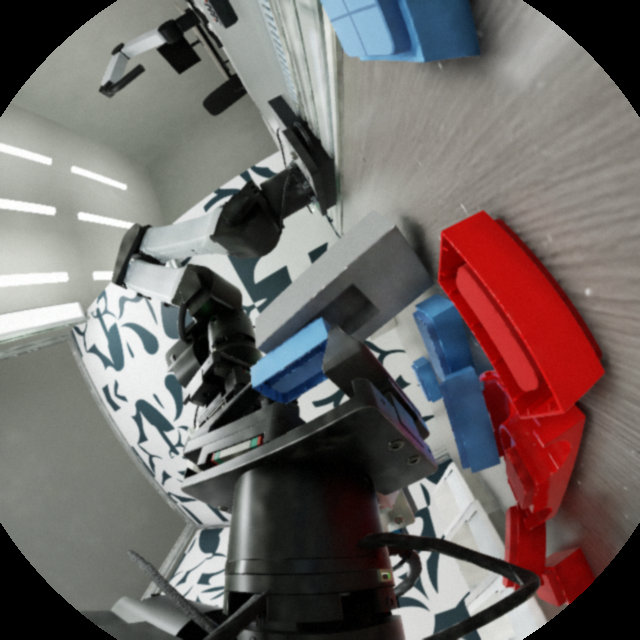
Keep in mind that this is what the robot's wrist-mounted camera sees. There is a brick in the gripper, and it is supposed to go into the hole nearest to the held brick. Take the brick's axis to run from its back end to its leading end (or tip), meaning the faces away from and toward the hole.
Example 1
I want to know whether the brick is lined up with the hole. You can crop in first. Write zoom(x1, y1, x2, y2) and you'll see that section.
zoom(190, 230, 420, 460)
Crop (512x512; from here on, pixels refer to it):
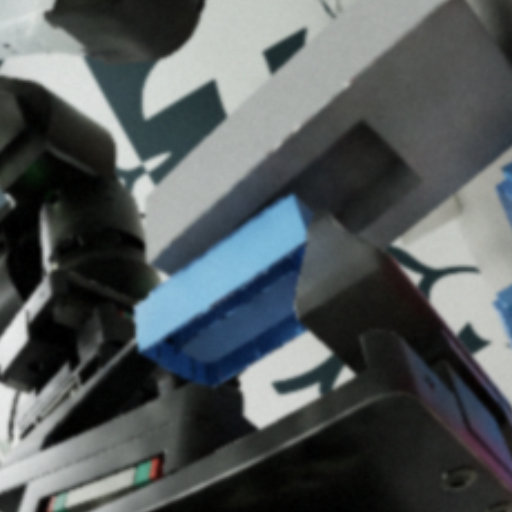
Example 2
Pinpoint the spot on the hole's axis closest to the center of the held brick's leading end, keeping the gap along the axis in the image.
(313, 220)
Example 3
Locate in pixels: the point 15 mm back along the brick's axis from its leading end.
(246, 301)
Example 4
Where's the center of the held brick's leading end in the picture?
(238, 267)
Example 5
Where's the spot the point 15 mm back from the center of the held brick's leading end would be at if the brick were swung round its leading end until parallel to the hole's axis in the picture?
(245, 301)
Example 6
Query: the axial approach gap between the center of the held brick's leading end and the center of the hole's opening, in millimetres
0.7
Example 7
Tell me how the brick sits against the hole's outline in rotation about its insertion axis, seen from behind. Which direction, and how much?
Clockwise, 6 degrees
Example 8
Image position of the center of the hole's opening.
(313, 219)
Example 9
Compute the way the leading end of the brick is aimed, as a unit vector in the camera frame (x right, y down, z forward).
[-0.21, -0.61, 0.76]
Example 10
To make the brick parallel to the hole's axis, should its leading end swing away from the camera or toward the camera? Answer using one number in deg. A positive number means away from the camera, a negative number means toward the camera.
1
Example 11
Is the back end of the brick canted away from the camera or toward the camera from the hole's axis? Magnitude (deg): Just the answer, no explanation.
1° away
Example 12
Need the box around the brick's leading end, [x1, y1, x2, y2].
[144, 191, 334, 328]
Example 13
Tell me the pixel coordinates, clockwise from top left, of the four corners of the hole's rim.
(201, 257), (361, 118), (424, 180), (273, 300)
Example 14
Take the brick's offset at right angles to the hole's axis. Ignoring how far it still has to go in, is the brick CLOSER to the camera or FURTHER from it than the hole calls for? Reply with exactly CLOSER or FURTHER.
FURTHER
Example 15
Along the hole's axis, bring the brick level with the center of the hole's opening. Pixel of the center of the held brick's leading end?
(238, 265)
